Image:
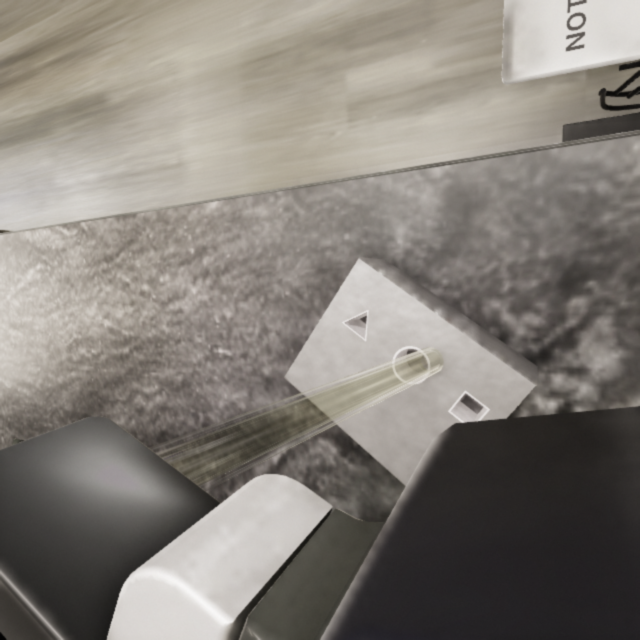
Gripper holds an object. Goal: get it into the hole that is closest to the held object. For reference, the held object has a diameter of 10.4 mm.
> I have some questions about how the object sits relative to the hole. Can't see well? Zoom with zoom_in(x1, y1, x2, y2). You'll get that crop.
zoom_in(370, 290, 490, 410)
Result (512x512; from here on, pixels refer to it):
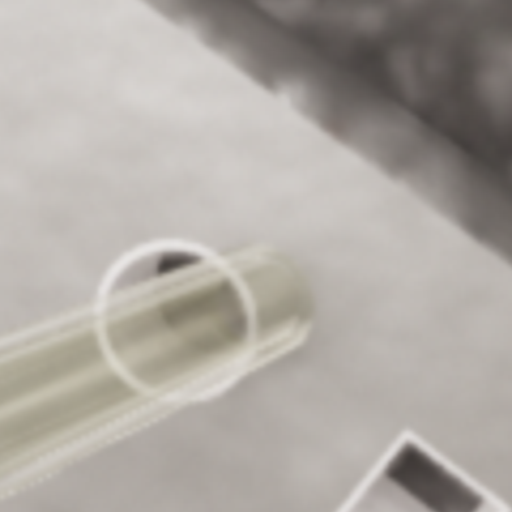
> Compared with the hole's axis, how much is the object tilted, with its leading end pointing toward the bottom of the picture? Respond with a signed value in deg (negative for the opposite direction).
0
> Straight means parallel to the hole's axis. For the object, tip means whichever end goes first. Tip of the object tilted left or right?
Right
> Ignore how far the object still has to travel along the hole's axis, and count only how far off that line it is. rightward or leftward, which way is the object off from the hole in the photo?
rightward
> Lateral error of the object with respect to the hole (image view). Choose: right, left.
Right
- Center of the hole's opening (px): [174, 321]
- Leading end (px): [259, 300]
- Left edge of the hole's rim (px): [103, 315]
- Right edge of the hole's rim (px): [247, 328]
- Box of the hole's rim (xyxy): [104, 249, 247, 393]
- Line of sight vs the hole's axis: 19°
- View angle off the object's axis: 23°
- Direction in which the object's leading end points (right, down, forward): [0.58, -0.08, 0.81]
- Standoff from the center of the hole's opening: 1 mm
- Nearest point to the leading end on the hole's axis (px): [170, 324]
